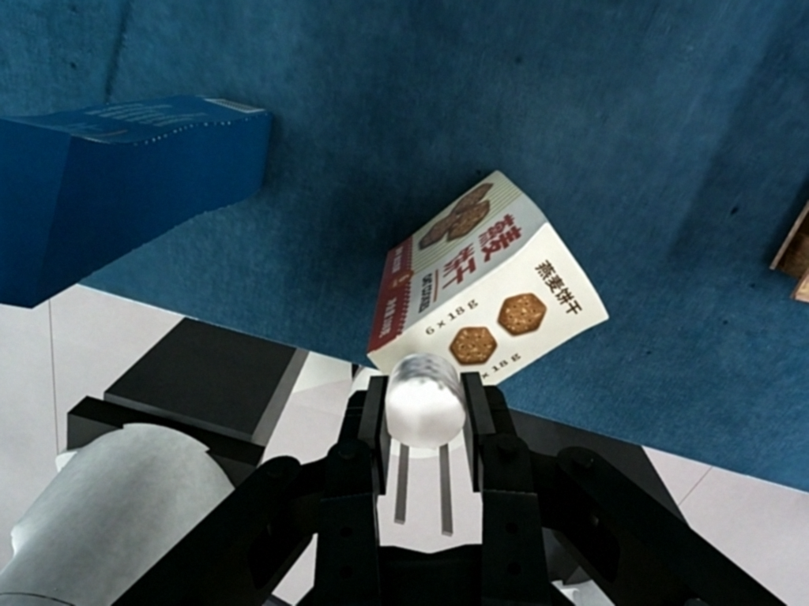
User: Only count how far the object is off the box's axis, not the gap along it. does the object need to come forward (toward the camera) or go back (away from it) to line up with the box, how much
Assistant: back, 9 mm
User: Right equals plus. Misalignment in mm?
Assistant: -15 mm
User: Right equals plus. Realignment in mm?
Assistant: 15 mm
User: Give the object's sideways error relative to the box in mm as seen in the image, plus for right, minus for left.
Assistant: -15 mm
